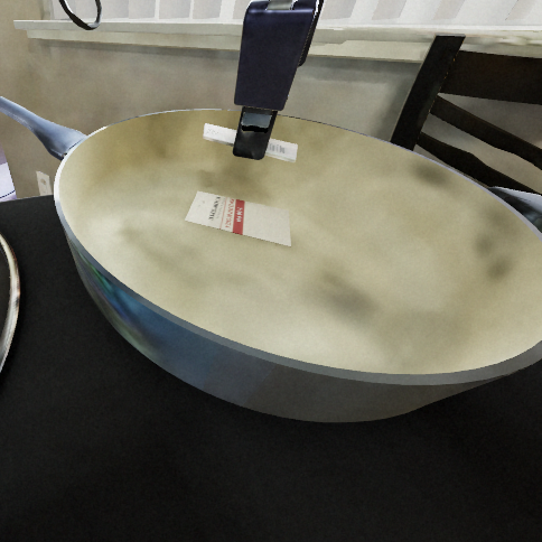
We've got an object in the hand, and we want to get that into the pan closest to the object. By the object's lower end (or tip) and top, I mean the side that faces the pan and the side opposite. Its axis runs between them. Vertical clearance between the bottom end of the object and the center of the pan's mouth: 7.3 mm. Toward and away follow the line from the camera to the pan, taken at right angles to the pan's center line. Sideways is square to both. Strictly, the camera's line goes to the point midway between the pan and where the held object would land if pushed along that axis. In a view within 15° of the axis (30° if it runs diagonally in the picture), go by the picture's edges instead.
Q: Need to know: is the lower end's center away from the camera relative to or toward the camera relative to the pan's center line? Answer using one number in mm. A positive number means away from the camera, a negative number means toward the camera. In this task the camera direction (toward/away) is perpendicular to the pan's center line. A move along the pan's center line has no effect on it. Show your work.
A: Lower end at (245, 142), pan at (246, 168)
Gap along the axis ≈ 7.3 mm
Pushed straight in, it lands at (243, 151)
Its miss has a component of 16.2 px away from the camera
Scale that way ≈ 0.57 px/mm
Offset = 16.2 / 0.57 = 28.4 mm
So: 28.4

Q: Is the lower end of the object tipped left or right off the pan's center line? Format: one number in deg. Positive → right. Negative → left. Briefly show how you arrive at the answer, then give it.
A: Lower end at (245, 142)
10 mm back along its center line: (249, 131)
If it were straight, that would be at (248, 130)
The difference has a component of 1.3 px right
At about 1.43 px/mm, that's 1.3 / 1.43 = 0.9 mm
Its top leans asin(0.9 / 10) = 5° that way, so its lower end points left
So: -5

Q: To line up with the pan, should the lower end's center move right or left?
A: right

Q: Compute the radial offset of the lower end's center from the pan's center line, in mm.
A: 28.8 mm
